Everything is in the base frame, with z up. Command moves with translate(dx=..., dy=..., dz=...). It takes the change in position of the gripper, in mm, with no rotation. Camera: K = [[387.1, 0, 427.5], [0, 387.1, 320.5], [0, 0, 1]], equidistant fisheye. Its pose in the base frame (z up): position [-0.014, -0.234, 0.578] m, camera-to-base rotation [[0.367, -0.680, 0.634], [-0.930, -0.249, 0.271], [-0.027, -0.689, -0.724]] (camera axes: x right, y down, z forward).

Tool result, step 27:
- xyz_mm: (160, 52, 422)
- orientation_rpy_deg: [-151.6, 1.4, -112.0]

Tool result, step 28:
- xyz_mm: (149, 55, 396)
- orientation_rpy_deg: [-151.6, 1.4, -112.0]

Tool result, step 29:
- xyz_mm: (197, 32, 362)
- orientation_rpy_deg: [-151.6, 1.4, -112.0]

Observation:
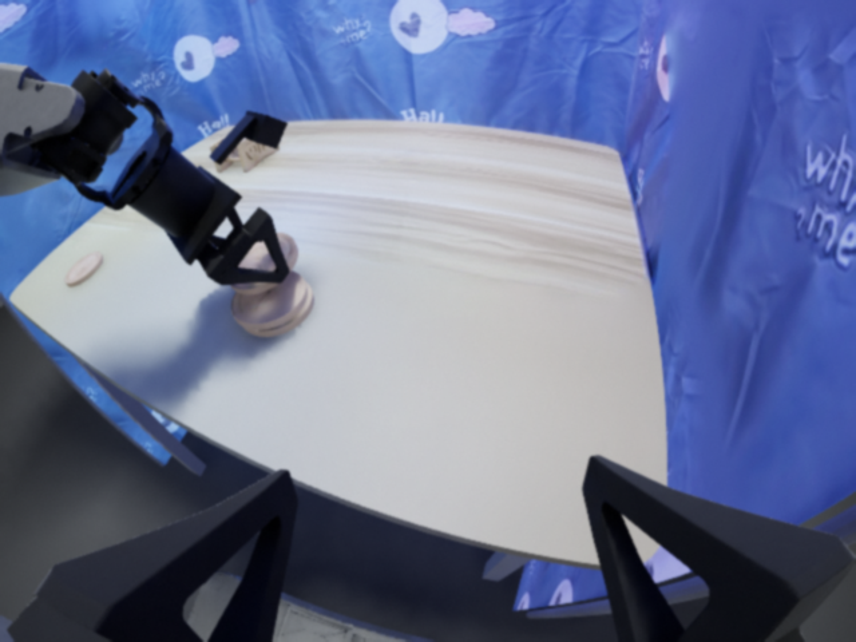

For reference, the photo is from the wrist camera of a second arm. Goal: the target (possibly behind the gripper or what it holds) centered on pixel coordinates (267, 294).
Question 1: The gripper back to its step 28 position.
translate(dx=-48, dy=23, dz=34)
